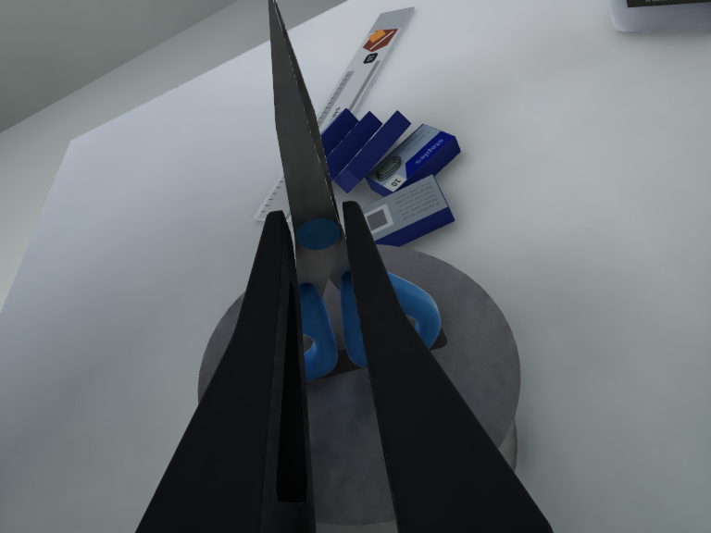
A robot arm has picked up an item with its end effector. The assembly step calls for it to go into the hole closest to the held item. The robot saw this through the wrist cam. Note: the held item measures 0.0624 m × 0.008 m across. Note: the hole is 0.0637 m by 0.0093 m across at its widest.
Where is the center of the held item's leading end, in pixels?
(345, 365)
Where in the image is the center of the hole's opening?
(355, 357)
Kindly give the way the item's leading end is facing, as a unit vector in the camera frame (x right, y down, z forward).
[0.08, 0.57, 0.81]
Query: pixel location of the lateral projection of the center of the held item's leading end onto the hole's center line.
(355, 355)
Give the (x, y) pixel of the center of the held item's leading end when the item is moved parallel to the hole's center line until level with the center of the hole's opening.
(346, 368)
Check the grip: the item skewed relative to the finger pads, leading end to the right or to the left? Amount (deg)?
0 degrees
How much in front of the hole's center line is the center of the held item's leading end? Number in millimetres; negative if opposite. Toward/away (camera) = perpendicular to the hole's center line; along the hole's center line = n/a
3.4
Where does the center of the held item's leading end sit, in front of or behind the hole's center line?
In front
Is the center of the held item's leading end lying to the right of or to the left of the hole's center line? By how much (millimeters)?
Left, 3.8 mm
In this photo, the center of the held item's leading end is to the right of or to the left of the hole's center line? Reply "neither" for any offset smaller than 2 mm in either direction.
Left
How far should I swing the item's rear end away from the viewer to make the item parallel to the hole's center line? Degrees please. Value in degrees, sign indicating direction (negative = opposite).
7
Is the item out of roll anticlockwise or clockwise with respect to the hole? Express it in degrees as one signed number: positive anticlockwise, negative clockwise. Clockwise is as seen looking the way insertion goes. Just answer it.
-5
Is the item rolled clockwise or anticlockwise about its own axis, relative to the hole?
Clockwise
